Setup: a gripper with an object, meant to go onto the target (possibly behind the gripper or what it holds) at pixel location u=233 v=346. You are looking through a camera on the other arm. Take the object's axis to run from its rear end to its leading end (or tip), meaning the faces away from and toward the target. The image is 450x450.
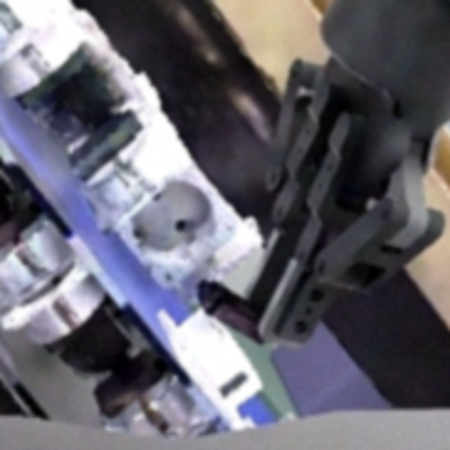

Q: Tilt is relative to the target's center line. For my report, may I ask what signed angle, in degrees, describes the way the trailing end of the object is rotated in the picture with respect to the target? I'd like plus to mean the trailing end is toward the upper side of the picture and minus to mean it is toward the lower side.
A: +13°

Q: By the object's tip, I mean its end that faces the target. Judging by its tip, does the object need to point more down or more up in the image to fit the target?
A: up

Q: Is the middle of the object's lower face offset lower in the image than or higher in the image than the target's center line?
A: higher

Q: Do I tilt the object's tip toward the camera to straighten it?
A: Yes.
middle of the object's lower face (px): [229, 317]
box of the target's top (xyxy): [204, 305, 262, 387]
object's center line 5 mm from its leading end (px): [236, 308]
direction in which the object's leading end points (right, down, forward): [-0.60, 0.79, 0.09]
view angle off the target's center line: 85°
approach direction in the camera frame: [-0.80, 0.60, -0.09]
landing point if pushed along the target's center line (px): [217, 326]
